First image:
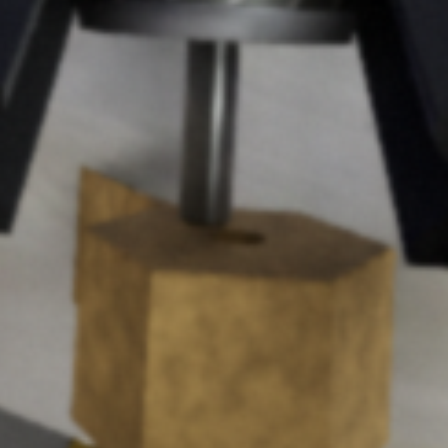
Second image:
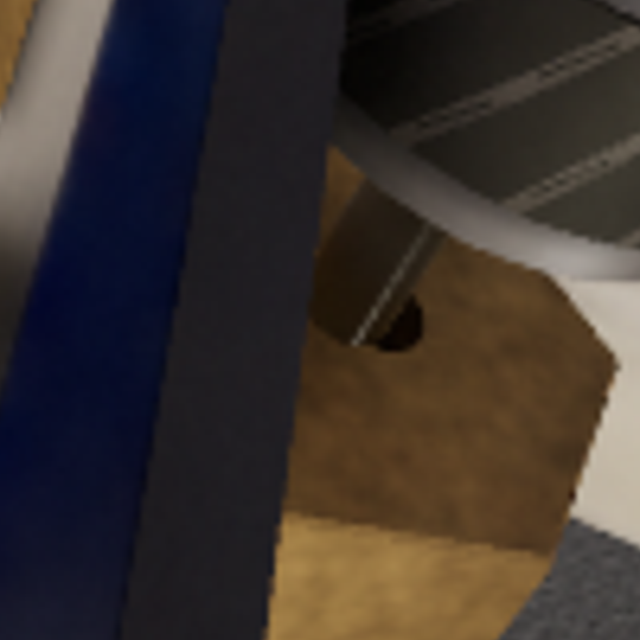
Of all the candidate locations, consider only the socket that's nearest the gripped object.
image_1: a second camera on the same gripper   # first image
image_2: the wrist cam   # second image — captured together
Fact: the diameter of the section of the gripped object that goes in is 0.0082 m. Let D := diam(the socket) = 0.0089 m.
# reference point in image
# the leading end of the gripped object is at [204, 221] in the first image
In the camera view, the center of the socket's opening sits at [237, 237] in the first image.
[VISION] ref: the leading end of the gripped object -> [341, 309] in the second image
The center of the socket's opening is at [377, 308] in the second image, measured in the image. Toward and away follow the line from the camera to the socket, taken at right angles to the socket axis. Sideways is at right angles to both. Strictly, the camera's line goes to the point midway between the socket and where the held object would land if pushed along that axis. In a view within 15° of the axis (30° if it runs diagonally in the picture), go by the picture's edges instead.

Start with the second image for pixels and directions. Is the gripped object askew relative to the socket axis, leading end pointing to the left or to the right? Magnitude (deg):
left, 0.2°
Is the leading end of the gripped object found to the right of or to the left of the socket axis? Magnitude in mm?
left, 3 mm
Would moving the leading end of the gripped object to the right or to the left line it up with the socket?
right
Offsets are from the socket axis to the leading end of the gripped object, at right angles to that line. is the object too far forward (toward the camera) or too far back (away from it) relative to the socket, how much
too far forward, 6 mm
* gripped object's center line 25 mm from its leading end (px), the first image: [212, 58]
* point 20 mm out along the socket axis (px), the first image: [242, 108]
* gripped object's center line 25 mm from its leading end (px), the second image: [478, 91]
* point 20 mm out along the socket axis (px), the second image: [482, 144]
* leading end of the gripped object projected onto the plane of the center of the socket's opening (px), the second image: [326, 332]
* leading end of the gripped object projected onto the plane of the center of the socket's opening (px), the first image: [203, 240]
